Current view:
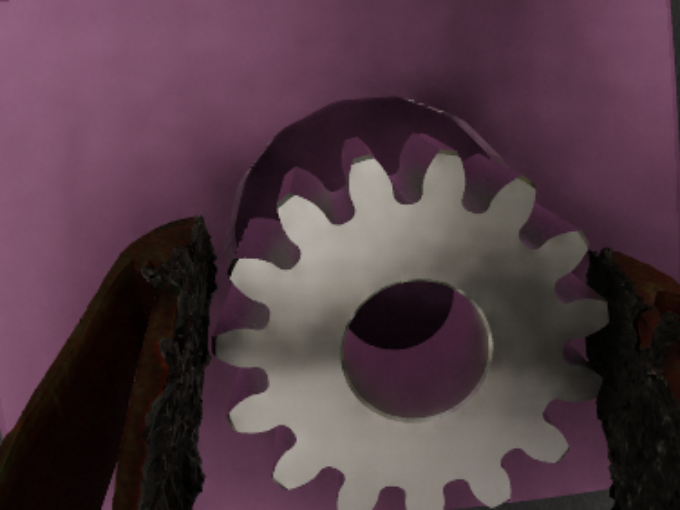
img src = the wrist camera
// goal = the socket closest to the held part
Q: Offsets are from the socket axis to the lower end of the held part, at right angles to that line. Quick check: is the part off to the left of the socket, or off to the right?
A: It's off to the right.

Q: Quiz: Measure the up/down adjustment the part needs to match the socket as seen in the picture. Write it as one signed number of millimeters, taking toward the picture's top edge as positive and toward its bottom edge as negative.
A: +2.1 mm

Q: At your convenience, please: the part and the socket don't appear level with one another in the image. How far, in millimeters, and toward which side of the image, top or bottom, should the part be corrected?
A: Toward the top, 2.1 mm
